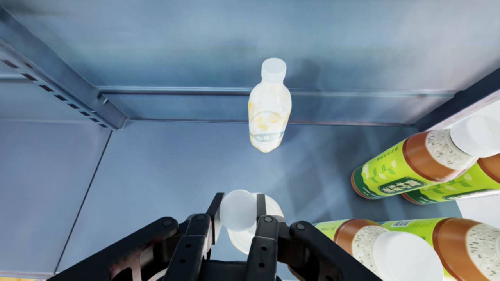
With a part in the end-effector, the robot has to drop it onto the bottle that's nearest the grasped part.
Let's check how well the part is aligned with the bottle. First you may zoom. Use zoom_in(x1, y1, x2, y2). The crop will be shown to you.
zoom_in(190, 170, 290, 270)
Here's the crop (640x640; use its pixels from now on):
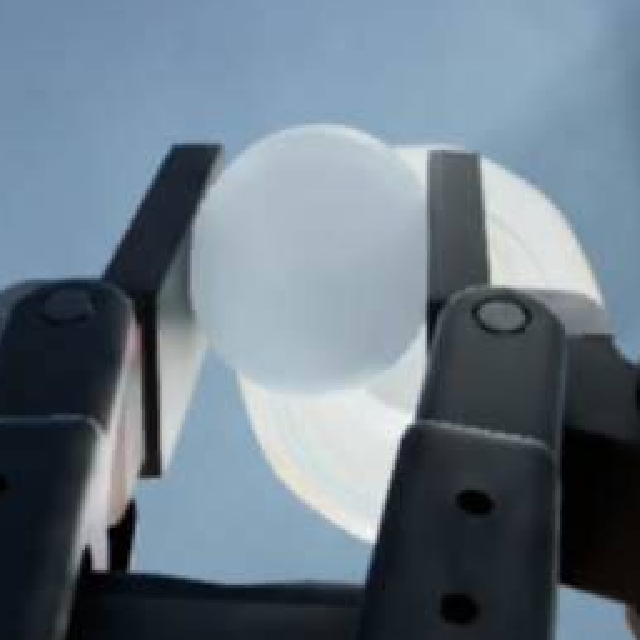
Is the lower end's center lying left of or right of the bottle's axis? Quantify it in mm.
left, 13 mm
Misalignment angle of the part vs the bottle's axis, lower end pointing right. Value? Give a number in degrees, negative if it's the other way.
0
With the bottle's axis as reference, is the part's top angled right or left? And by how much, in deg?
0°
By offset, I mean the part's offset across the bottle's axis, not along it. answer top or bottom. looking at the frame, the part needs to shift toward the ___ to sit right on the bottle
bottom
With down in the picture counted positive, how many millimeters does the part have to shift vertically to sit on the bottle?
8 mm
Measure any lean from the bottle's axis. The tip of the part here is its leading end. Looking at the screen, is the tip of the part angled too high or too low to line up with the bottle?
Too high
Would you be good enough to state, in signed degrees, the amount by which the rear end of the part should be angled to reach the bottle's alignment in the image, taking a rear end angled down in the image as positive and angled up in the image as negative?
-13°
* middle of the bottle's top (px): (421, 313)
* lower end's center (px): (320, 245)
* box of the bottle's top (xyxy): [326, 212, 517, 419]
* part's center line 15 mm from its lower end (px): (311, 264)
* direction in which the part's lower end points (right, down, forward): [0.02, 0.21, 0.98]
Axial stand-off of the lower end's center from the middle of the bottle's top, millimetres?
Can't tell exactly from nearly end-on: about 2 to 20 mm. A look from the side would settle it.
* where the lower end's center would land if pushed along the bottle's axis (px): (324, 249)
